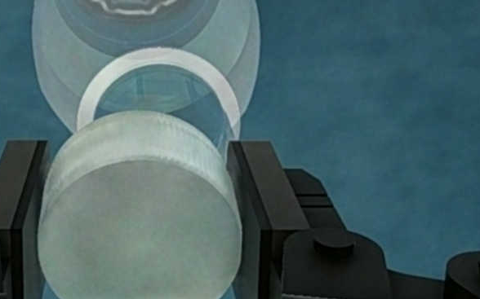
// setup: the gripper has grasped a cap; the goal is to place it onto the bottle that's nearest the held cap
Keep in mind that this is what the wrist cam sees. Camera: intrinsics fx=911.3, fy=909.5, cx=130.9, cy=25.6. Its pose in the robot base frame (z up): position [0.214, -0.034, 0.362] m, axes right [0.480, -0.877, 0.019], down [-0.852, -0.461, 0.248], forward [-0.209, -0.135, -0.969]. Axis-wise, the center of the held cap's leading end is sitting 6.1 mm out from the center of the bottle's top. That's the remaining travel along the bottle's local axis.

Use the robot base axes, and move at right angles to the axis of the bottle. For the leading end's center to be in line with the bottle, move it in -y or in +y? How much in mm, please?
-y, 2.6 mm
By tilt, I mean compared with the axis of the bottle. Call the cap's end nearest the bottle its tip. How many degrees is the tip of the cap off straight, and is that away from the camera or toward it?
6°, toward the camera
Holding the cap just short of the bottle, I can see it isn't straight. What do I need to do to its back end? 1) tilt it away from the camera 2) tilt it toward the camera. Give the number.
2
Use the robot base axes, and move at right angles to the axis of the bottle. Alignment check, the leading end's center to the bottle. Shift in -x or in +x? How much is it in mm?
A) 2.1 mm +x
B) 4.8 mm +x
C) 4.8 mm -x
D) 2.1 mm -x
B
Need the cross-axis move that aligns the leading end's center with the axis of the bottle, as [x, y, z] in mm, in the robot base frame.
[4.8, -2.6, 0.0]
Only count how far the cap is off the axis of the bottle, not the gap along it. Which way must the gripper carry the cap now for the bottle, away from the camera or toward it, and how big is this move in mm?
Toward the camera, 2.5 mm.
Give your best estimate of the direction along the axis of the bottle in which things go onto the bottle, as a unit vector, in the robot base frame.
[0.00, 0.00, -1.00]
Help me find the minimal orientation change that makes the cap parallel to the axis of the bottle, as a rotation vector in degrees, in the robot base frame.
[-3, 6, 0]
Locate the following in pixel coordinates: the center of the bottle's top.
(163, 161)
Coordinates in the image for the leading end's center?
(138, 192)
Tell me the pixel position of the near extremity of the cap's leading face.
(129, 110)
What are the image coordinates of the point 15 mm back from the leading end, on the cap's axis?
(139, 243)
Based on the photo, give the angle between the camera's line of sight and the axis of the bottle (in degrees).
23°
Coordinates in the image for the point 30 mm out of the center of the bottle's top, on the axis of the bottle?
(174, 244)
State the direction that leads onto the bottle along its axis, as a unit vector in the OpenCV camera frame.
[-0.02, -0.25, 0.97]
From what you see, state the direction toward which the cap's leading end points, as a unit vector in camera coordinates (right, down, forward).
[-0.01, -0.35, 0.94]
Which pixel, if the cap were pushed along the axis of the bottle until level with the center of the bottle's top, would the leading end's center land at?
(137, 177)
